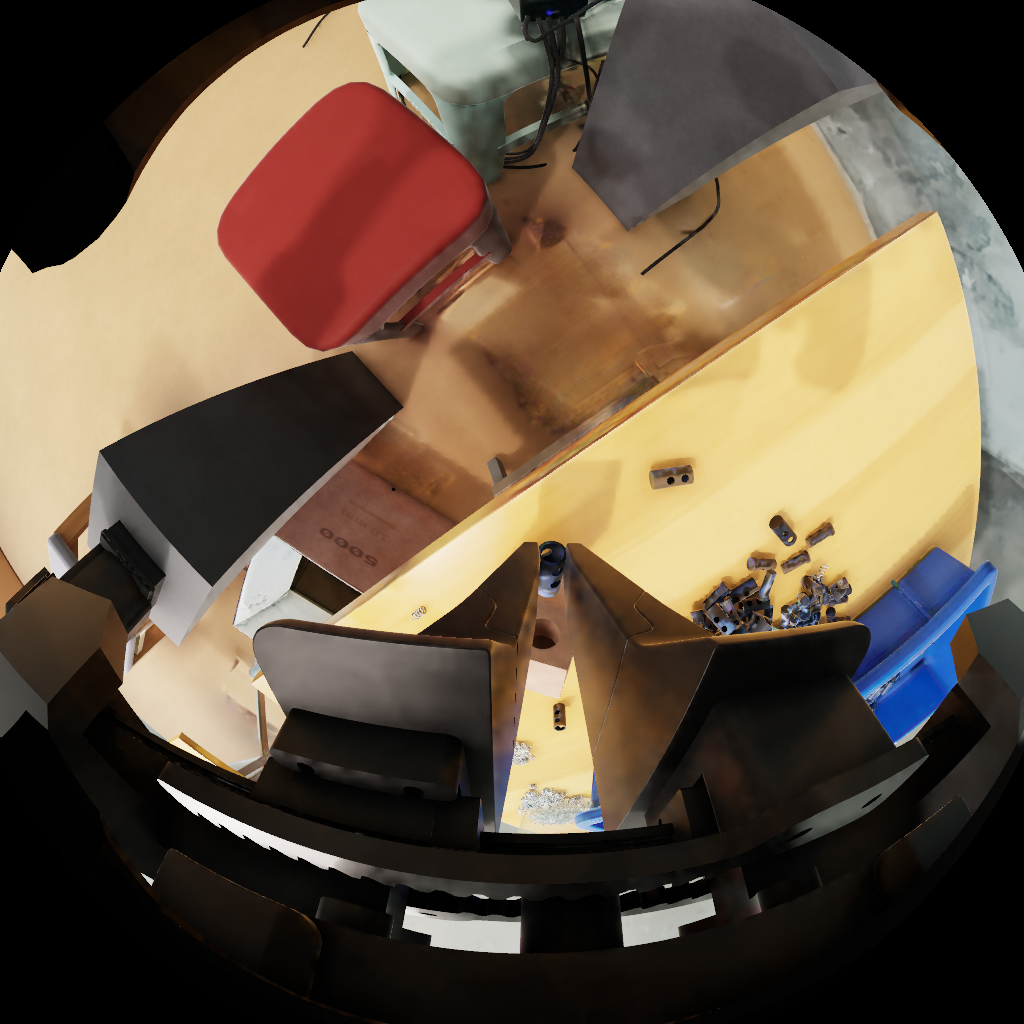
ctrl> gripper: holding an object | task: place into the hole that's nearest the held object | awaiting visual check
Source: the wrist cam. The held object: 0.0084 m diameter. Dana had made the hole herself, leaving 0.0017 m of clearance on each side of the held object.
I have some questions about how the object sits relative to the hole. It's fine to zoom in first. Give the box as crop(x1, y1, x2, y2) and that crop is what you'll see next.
crop(430, 500, 630, 700)
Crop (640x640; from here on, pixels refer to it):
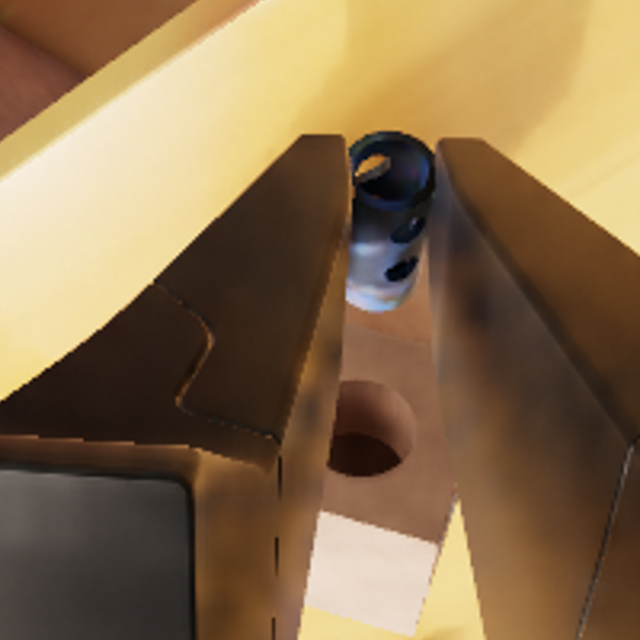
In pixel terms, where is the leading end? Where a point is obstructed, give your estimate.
[376, 275]
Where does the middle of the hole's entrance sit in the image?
[359, 427]
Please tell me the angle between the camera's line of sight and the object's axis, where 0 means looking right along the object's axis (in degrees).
31 degrees
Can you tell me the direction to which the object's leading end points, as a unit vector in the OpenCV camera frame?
[0.00, 0.66, 0.75]
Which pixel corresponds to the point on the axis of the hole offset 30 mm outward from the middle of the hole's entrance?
[381, 237]
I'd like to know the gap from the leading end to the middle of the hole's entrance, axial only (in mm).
13.9 mm
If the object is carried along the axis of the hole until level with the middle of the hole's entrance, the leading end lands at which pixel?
[366, 357]
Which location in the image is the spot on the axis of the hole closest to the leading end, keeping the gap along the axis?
[368, 349]
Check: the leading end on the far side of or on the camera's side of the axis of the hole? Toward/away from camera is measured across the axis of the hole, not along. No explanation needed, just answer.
far side
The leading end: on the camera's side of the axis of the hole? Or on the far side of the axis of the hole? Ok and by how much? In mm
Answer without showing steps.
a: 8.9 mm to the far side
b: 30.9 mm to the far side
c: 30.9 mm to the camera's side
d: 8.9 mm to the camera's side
a
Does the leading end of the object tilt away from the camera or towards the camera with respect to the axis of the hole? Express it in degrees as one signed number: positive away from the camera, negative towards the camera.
8
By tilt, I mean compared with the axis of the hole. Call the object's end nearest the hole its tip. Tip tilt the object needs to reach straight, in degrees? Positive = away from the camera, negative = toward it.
-8°
